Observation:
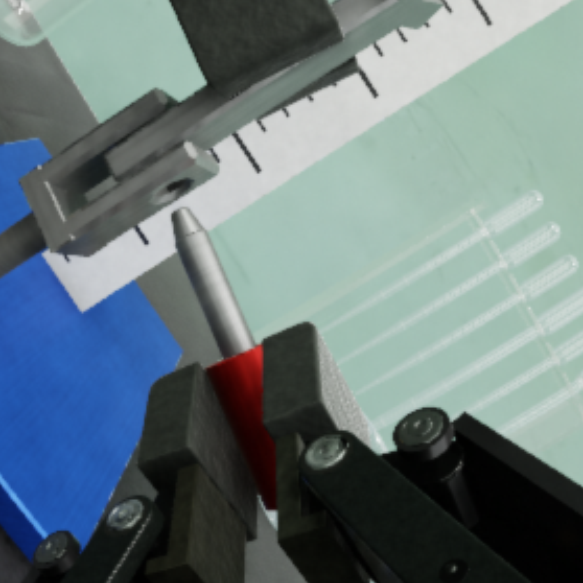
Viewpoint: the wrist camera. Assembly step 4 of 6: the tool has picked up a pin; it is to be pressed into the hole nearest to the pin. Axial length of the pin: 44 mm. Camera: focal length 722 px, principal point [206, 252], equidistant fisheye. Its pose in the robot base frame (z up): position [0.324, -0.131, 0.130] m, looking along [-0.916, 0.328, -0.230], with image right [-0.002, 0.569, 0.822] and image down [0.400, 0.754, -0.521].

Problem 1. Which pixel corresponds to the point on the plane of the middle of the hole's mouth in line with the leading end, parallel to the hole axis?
[167, 187]

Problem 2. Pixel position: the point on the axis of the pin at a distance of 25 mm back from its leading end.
[249, 374]

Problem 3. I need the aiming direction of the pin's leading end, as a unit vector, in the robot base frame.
[-0.48, -0.87, 0.13]

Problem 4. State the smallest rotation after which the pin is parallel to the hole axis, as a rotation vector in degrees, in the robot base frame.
[5, -3, -4]

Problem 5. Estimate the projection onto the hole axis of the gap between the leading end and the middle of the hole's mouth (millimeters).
4 mm

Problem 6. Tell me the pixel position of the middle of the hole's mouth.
[171, 190]

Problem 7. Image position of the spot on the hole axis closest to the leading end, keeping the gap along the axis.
[183, 213]

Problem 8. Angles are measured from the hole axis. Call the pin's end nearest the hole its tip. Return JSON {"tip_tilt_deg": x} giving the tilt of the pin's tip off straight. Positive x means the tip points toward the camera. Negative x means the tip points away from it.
{"tip_tilt_deg": 5}

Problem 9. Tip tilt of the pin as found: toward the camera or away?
As found, the tip is tilted 5° toward the camera.

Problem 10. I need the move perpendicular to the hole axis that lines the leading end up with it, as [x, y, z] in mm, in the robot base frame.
[-2.1, 1.3, -0.3]

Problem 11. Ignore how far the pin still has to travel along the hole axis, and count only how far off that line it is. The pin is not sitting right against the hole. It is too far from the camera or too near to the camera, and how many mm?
Too near to the camera, by 3 mm.

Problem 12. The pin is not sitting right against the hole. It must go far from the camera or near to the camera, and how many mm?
Far from the camera, by 3 mm.
